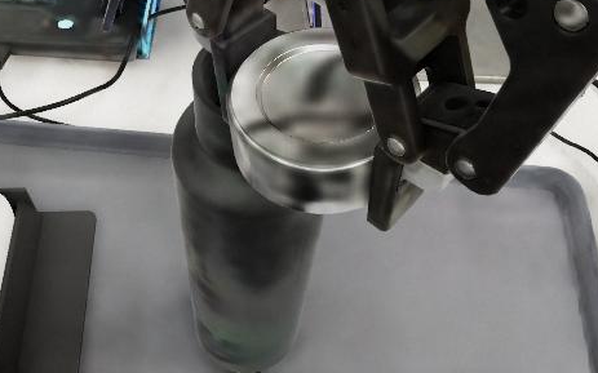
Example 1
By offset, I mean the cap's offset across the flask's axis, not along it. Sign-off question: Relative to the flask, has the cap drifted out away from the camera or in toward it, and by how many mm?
In toward the camera, 38.4 mm

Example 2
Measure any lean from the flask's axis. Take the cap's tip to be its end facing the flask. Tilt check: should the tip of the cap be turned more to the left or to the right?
left

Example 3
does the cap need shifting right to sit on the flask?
no

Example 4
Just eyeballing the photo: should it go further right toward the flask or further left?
It should go further left.

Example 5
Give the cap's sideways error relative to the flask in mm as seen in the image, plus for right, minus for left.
+24.3 mm

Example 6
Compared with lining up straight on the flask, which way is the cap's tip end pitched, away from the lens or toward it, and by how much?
Toward the lens, 2.4°

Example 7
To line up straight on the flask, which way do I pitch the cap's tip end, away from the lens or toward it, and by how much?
Away from the lens, 2.4°
